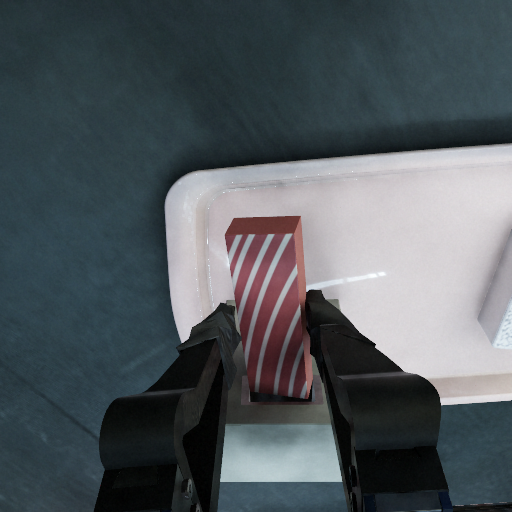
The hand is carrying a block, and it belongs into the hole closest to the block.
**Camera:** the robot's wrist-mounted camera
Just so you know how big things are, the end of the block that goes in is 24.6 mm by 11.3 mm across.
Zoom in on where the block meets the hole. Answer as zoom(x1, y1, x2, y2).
zoom(140, 190, 380, 430)
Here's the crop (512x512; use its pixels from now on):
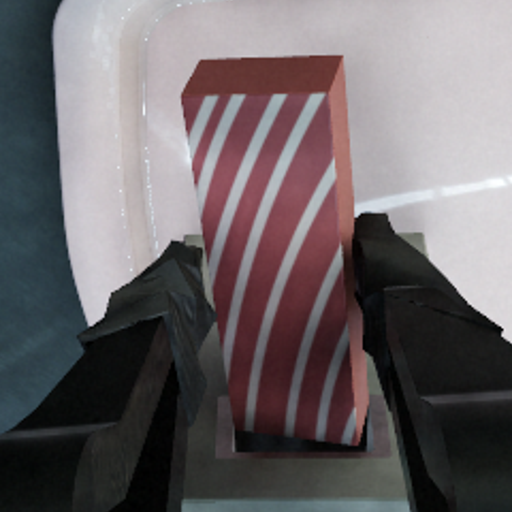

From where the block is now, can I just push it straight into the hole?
Not yet. Swing the block's tail end 6° to the right and 2° away from the viewer, pivoting on its leading end. Turn it 15° anticlockwise, as seen from its tail end. Then push it straight in.

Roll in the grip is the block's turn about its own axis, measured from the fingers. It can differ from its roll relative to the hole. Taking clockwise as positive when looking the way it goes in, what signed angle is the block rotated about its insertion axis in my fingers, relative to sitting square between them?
15°

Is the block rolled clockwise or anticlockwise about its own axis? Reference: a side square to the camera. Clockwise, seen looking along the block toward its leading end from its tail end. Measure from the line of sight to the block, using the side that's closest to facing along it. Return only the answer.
clockwise

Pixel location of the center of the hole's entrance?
x=302, y=425

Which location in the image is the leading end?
x=302, y=417

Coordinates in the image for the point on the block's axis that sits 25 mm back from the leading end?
x=289, y=319

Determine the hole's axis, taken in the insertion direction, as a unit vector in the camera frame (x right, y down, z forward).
[0.02, 0.86, 0.51]

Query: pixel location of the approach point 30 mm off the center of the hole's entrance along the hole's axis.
x=303, y=303

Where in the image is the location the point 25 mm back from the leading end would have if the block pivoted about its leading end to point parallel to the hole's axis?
x=303, y=315

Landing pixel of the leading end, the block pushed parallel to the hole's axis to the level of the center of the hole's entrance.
x=302, y=424

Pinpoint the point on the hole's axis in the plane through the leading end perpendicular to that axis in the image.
x=302, y=418
